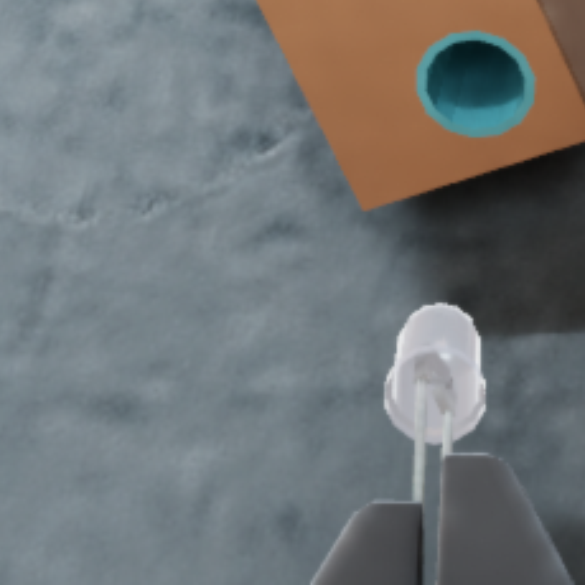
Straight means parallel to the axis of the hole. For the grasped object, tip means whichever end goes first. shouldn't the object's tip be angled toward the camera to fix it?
yes
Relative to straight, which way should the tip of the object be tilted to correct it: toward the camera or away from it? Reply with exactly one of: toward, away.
toward
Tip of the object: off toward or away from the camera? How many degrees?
Away, 9°
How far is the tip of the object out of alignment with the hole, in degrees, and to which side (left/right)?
4 degrees, left
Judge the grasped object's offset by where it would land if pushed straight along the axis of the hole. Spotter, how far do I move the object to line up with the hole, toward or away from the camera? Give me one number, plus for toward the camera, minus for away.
+9.6 mm
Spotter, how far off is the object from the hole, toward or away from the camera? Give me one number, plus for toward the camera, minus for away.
-9.6 mm
